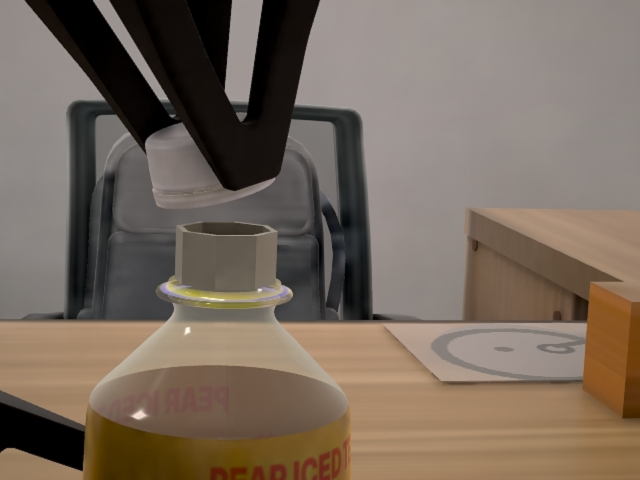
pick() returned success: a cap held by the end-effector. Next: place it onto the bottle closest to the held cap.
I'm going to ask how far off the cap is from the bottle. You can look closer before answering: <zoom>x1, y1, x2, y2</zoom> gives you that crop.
<zoom>100, 70, 310, 280</zoom>
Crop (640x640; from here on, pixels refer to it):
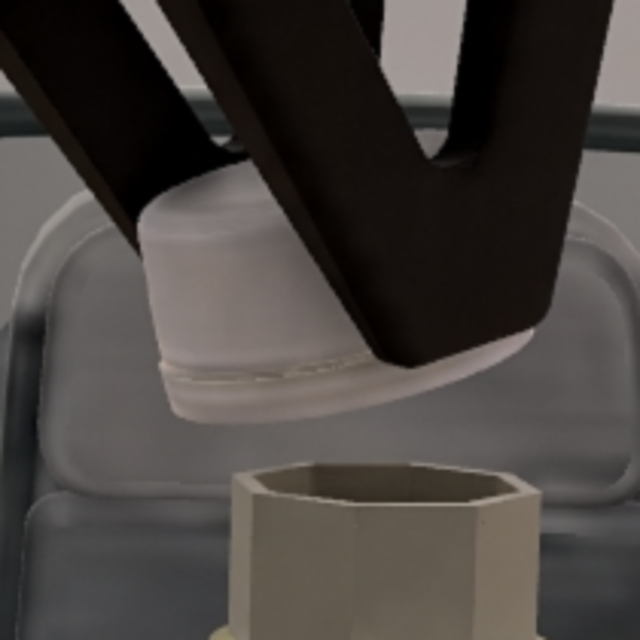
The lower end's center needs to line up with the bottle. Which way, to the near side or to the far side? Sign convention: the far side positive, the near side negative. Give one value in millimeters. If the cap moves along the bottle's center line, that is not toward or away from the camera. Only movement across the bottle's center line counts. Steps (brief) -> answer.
Lower end at (353, 365), bottle at (385, 483)
Gap along the axis ≈ 7.2 mm
Pushed straight on, it lands at (350, 454)
Its miss has a component of 27.9 px to the far side
Scale that way ≈ 1.82 px/mm
Offset = 27.9 / 1.82 = 15.3 mm
So: -15.3
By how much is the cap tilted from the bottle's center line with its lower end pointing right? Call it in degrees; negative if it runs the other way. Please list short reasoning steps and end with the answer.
Lower end at (353, 365)
10 mm back along its center line: (325, 246)
If it were straight, that would be at (356, 241)
The difference has a component of 30.3 px left
At about 12.55 px/mm, that's 30.3 / 12.55 = 2.4 mm
Its rear end leans asin(2.4 / 10) = 14° that way, so its lower end points right
So: 14
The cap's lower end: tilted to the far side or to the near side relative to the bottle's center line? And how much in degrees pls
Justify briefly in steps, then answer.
If it were straight, the cap would be seen about 83° from end-on
It's seen about 77° from end-on
Its rear end leans 83 - 77 = 6° to the near side, so its lower end points to the far side
So: 6° to the far side
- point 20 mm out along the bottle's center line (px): (393, 222)
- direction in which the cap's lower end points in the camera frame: [0.19, 0.94, 0.28]
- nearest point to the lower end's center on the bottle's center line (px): (388, 390)
